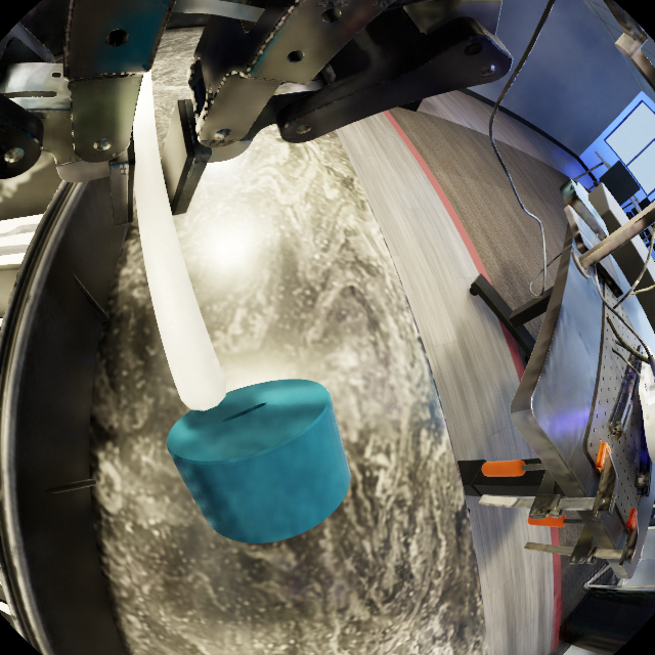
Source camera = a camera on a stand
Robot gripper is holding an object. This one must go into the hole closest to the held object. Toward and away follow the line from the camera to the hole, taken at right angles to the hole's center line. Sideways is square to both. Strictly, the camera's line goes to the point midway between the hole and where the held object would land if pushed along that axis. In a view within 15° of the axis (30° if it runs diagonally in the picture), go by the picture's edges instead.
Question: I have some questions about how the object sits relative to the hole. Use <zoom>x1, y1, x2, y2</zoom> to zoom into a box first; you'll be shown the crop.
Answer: <zoom>90, 210, 390, 510</zoom>
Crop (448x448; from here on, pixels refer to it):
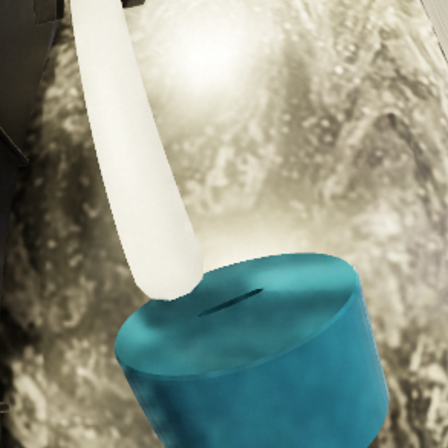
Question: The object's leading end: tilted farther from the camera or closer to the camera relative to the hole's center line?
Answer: Closer
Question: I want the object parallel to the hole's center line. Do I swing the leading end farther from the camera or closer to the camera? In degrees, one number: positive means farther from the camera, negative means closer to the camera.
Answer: 14
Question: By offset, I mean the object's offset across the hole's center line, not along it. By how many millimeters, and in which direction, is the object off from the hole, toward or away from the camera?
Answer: 4.2 mm toward the camera
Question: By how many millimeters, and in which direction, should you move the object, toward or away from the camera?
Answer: 4.2 mm away from the camera
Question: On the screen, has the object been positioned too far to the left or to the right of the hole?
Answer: It has been positioned too far to the left.
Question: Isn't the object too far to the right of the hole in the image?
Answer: No
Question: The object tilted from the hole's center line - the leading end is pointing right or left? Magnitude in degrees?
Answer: 3° right
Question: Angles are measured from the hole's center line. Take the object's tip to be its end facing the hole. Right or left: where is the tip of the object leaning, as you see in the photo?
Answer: right
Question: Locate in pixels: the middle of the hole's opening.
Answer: [232, 302]
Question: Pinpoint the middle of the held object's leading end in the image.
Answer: [180, 296]
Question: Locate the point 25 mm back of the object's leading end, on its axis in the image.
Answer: [129, 158]
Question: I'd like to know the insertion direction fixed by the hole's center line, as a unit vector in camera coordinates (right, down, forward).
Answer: [0.23, 0.96, 0.18]
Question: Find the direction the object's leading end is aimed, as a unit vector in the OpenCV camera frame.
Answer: [0.37, 0.93, -0.02]
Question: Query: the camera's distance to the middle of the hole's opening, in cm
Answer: 8.4 cm
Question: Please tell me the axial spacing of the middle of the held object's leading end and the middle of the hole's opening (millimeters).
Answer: 5.7
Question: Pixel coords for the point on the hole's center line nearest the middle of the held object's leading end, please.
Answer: [222, 274]
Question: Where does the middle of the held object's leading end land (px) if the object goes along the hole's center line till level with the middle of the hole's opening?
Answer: [192, 325]
